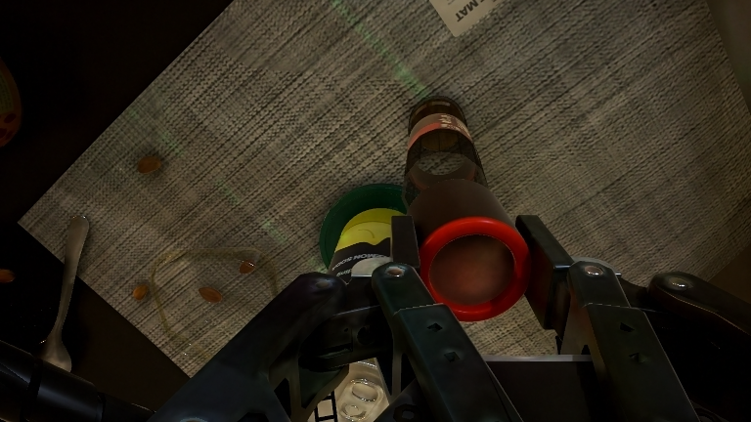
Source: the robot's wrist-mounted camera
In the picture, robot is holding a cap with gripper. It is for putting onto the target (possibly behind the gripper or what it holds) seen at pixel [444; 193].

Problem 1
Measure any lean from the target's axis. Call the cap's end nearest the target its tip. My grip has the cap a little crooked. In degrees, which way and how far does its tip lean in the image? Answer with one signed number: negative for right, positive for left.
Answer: 5°
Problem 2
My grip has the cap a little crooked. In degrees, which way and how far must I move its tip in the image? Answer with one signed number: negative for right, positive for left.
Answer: -5°
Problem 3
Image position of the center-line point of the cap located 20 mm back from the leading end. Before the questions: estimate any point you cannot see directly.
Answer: (462, 250)
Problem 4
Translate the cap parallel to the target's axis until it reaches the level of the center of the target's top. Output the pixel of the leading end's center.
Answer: (453, 221)
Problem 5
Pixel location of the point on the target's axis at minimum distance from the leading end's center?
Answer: (444, 197)
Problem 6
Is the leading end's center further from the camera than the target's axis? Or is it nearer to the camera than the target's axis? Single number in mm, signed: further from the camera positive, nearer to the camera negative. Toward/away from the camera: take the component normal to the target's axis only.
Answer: 12
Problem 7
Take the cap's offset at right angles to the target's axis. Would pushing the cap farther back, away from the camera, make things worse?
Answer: Yes
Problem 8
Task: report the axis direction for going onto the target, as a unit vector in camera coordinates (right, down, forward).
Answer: [0.10, -0.41, 0.91]
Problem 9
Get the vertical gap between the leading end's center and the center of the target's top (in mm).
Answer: 4
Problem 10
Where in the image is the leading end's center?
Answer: (454, 226)
